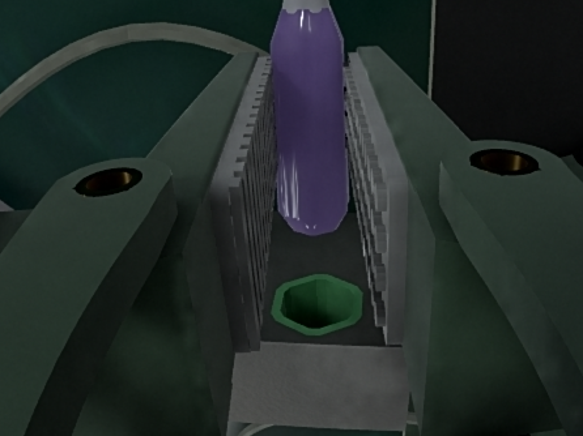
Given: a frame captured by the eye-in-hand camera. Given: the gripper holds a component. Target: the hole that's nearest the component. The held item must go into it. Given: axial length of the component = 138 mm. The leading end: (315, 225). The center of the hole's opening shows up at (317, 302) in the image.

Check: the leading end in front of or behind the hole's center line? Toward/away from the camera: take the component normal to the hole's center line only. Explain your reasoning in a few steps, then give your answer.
Leading end at (315, 225), hole at (317, 302)
Gap along the axis ≈ 35.2 mm
Pushed straight in, it lands at (319, 338)
Its miss has a component of 35.6 px toward the viewer
Scale that way ≈ 2.48 px/mm
Offset = 35.6 / 2.48 = 14.4 mm
=> In front
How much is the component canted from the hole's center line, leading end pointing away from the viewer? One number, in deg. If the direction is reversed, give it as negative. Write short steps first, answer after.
If it were straight, the component would be seen about 57° from end-on
It's seen about 65° from end-on
Its rear end leans 65 - 57 = 8° away from the viewer, so its leading end points toward the viewer
=> -8
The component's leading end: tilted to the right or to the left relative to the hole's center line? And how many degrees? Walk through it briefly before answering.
Leading end at (315, 225)
30 mm back along its center line: (309, 94)
If it were straight, that would be at (311, 99)
The difference has a component of 1.9 px to the left
At about 4.93 px/mm, that's 1.9 / 4.93 = 0.4 mm
Its rear end leans asin(0.4 / 30) = 1° that way, so its leading end points to the right
=> 1 deg right
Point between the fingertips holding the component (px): (310, 106)
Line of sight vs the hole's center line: 49 deg
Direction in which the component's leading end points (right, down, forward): [0.02, 0.90, 0.43]
